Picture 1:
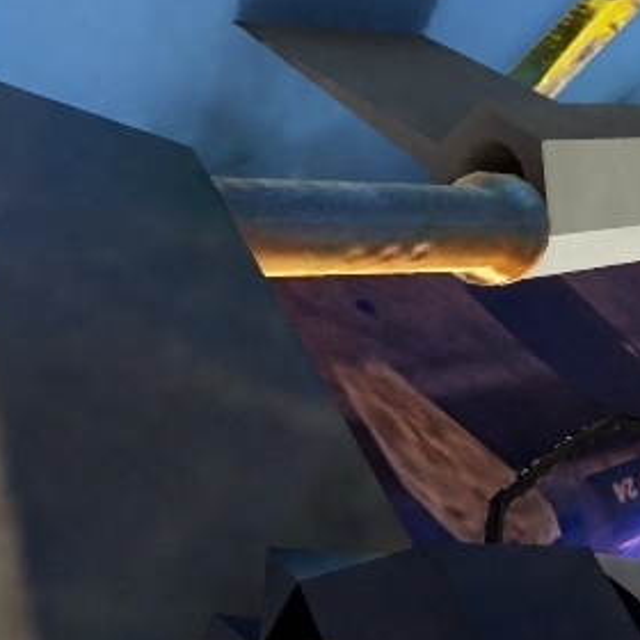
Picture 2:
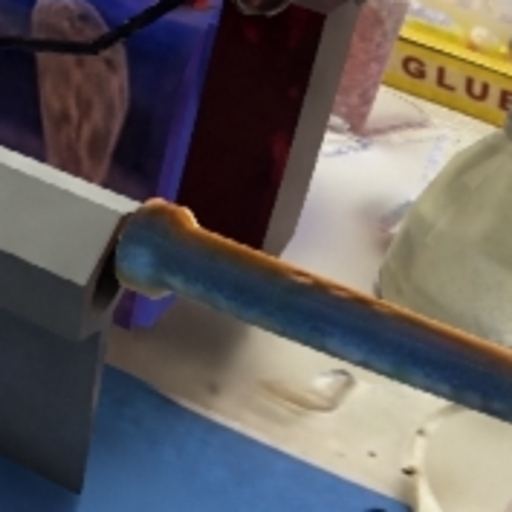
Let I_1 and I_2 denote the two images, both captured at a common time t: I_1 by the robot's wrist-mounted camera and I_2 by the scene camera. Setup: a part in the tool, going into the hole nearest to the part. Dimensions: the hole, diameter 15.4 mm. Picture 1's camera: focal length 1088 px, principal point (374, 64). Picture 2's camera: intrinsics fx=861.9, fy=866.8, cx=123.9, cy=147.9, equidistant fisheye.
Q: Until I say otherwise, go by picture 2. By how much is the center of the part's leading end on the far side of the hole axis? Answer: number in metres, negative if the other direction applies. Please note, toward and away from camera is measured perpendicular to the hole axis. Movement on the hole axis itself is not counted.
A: -0.0036

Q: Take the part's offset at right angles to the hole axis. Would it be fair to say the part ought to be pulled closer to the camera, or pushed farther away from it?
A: pushed

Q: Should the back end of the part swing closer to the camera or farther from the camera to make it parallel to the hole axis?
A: Farther
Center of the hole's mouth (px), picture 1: (485, 191)
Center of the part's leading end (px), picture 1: (504, 228)
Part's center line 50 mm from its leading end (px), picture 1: (271, 227)
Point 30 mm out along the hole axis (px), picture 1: (324, 203)
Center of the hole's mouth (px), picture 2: (113, 273)
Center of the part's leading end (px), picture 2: (136, 240)
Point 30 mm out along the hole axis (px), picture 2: (284, 345)
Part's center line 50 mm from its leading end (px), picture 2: (434, 358)
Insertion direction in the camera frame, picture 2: [-0.89, -0.34, 0.30]
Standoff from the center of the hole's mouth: 0.0023 m
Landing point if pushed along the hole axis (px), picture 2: (123, 235)
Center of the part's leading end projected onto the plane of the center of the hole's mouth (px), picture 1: (515, 227)

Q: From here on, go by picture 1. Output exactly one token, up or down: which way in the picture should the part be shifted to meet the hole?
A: up

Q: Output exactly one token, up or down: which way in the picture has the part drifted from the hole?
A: down

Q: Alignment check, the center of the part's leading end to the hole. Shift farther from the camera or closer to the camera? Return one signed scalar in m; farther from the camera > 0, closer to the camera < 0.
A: +0.0050

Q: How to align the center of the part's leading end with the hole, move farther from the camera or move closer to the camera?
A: Farther
